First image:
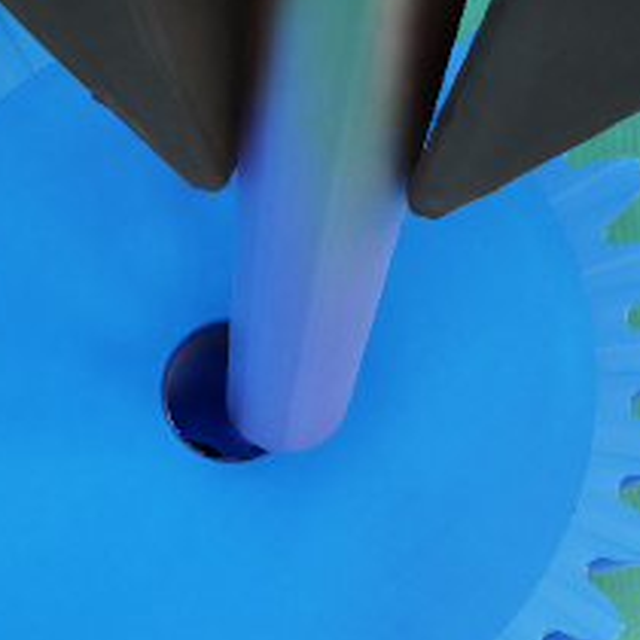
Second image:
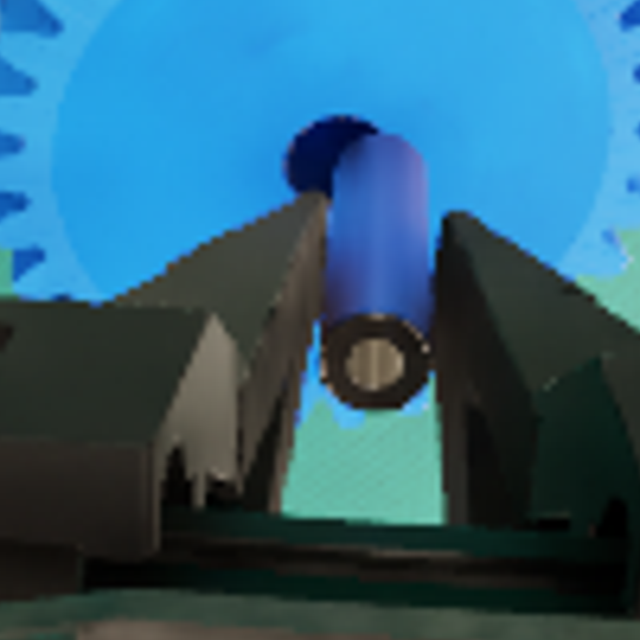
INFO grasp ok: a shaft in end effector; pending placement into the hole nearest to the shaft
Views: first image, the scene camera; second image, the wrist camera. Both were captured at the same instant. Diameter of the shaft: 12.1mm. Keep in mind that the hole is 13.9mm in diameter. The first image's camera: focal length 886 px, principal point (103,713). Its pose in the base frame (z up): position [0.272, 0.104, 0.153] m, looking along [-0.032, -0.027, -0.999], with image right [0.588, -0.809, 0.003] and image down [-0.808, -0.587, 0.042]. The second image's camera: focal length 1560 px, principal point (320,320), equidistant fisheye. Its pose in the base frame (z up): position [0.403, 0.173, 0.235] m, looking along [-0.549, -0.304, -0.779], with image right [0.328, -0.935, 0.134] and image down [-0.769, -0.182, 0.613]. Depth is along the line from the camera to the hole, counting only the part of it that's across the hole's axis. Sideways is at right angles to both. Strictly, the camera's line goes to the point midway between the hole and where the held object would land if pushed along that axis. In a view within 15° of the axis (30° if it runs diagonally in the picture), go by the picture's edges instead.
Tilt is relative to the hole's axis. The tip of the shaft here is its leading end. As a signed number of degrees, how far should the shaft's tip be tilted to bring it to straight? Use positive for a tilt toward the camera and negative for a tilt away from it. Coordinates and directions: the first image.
-9°
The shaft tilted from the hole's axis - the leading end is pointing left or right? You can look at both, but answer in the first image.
Right
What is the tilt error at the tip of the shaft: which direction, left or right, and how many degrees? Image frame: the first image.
Right, 12°
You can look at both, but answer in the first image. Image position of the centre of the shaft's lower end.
(286,399)
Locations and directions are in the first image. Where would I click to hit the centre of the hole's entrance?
(232,390)
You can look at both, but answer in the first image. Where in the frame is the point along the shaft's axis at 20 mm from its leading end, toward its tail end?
(309,263)
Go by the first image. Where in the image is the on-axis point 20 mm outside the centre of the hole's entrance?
(268,312)
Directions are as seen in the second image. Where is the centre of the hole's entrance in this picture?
(337,163)
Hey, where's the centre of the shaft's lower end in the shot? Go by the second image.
(380,174)
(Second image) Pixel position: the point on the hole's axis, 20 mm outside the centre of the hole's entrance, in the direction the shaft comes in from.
(360,248)
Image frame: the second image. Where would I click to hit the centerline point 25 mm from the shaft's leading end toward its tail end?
(378,251)
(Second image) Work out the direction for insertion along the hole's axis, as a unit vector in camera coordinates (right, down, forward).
[-0.13, -0.61, 0.78]
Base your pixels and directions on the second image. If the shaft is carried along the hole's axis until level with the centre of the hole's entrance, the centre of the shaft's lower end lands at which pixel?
(377,162)
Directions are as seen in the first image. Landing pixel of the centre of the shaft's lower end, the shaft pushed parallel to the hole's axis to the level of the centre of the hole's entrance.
(280,408)
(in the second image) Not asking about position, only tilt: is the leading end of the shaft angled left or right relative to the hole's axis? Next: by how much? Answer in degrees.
7° right
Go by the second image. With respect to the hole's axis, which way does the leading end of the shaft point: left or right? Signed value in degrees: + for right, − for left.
7
